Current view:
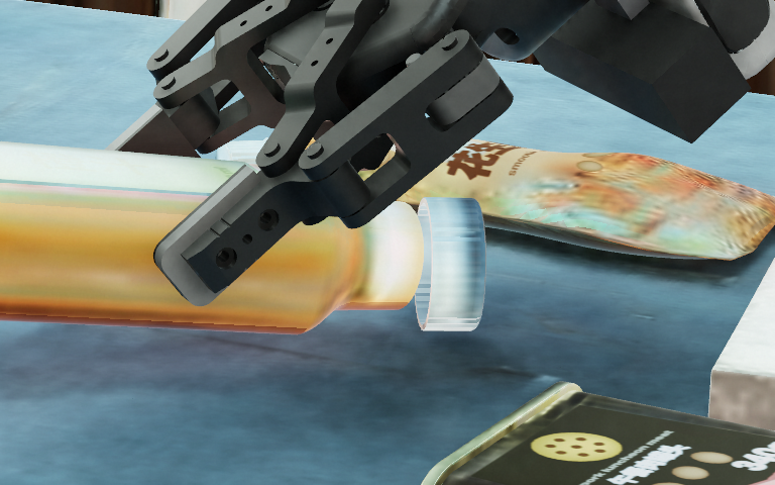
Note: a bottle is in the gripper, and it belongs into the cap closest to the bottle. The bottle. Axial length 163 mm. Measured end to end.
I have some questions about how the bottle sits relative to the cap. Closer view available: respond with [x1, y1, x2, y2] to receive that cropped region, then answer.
[30, 15, 500, 485]
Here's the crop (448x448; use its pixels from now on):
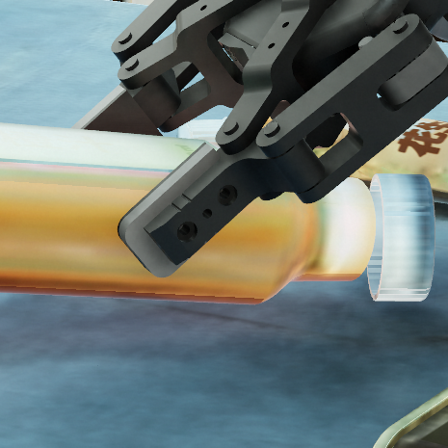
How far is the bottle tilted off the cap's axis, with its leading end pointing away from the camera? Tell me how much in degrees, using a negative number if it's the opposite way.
21
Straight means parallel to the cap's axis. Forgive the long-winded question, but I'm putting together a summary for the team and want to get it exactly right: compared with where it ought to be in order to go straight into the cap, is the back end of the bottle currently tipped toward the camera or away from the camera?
Toward
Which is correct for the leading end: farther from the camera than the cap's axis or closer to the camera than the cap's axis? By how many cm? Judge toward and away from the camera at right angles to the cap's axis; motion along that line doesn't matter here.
Unclear from this view: somewhere between 0.30 cm closer and 0.70 cm farther. I'd look again from closer, or from another side.
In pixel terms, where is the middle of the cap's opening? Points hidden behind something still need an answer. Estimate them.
(374, 237)
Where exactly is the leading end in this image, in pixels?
(350, 229)
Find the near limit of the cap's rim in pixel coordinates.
(383, 237)
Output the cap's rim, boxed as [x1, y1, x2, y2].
[366, 178, 383, 295]
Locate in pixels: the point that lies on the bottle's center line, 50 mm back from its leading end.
(209, 220)
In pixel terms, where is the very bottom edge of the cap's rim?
(374, 296)
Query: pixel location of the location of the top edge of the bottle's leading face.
(353, 177)
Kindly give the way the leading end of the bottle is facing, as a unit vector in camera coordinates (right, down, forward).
[0.88, 0.06, 0.47]
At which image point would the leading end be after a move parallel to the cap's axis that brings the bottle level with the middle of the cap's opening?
(373, 229)
